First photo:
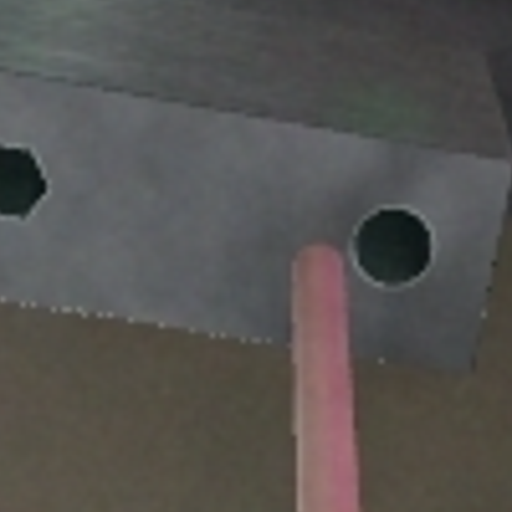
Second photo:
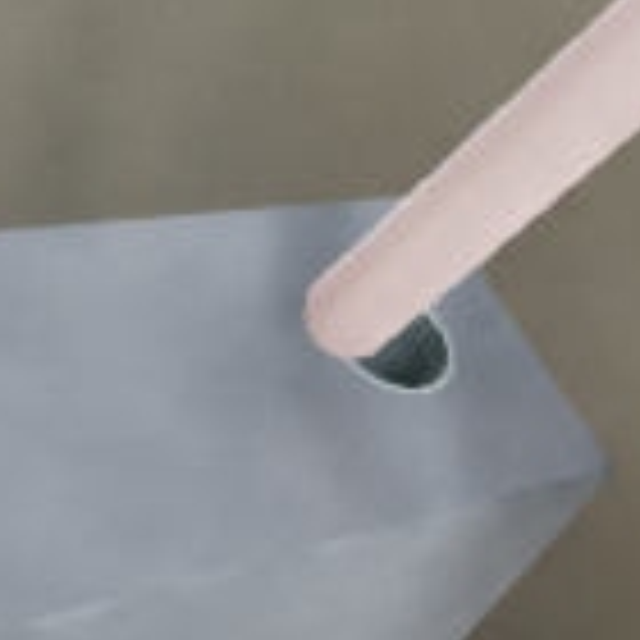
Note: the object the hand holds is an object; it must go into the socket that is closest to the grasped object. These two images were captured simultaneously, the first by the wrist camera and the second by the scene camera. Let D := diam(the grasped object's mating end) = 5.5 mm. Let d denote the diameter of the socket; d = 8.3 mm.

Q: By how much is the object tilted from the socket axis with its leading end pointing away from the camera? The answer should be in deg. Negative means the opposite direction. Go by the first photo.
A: -10
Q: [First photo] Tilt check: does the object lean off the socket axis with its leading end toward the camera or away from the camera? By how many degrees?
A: Toward, 10°
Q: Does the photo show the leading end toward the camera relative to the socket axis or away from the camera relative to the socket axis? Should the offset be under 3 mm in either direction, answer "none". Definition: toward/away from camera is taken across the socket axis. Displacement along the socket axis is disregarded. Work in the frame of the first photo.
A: none
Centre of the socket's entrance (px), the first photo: [393, 247]
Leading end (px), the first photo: [318, 259]
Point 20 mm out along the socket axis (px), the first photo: [402, 312]
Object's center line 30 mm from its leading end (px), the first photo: [324, 416]
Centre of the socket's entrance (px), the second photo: [390, 336]
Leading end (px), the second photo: [331, 330]
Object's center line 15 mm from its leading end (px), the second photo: [486, 192]
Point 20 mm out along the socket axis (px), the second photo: [554, 113]
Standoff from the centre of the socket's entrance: 3.8 mm
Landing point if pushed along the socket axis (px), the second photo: [302, 370]
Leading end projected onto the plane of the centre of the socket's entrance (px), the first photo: [317, 247]
